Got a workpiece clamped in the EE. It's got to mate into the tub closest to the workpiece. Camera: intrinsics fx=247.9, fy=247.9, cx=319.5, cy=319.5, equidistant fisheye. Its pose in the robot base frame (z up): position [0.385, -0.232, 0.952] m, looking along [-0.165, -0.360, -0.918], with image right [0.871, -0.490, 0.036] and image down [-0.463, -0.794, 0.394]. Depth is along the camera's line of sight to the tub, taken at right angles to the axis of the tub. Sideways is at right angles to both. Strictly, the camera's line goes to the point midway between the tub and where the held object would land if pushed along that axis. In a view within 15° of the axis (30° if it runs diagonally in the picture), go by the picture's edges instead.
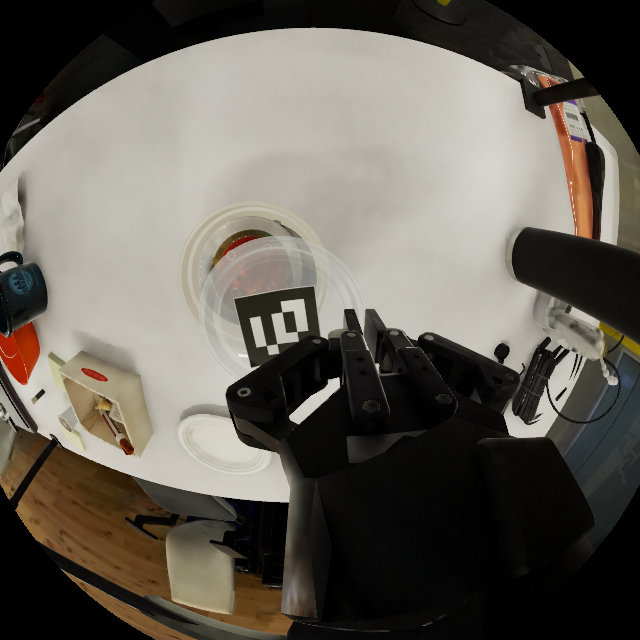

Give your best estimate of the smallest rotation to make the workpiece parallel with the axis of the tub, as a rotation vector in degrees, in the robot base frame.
[1, 0, 0]

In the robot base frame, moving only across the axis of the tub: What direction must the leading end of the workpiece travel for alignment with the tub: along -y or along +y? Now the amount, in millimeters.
+y, 34.9 mm

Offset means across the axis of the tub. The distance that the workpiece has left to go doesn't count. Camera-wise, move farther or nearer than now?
Nearer

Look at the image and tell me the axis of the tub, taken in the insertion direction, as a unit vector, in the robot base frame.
[0.00, 0.00, -1.00]

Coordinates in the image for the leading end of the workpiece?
(281, 321)

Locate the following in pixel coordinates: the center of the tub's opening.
(249, 283)

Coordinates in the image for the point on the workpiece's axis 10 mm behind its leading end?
(279, 327)

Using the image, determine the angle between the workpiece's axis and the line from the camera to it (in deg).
24 degrees

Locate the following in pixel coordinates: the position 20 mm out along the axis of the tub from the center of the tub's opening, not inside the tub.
(241, 291)

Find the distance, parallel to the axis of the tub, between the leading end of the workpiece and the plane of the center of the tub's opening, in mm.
3.5 mm

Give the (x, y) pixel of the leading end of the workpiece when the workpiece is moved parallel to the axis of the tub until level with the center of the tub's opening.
(281, 319)

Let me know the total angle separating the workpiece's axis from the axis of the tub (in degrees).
1 degree
